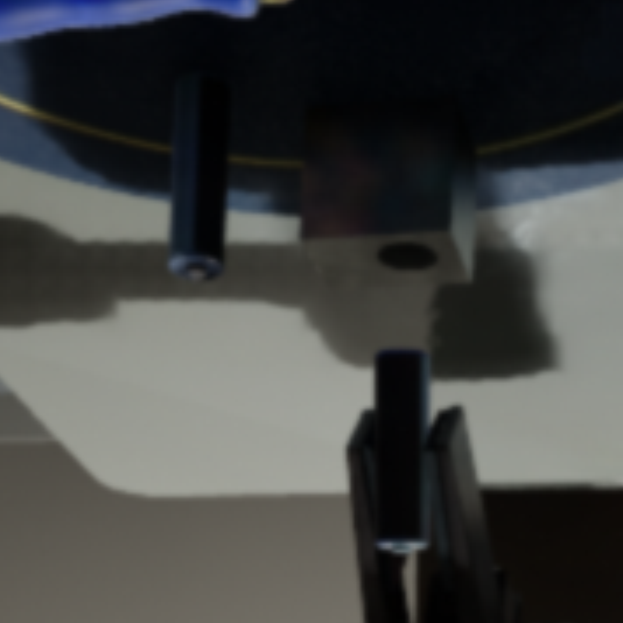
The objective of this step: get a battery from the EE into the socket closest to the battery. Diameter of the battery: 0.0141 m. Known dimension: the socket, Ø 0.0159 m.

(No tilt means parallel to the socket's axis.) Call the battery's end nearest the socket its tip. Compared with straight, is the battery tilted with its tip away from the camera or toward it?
It's tilted with its tip toward the camera.
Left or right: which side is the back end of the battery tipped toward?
Right
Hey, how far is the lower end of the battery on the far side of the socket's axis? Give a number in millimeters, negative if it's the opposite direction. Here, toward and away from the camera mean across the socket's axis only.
-2.5
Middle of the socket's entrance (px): [407, 256]
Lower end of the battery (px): [402, 353]
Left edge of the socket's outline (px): [376, 255]
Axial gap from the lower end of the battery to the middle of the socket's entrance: 27.2 mm
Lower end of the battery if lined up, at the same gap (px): [402, 357]
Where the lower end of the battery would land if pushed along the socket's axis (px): [406, 252]
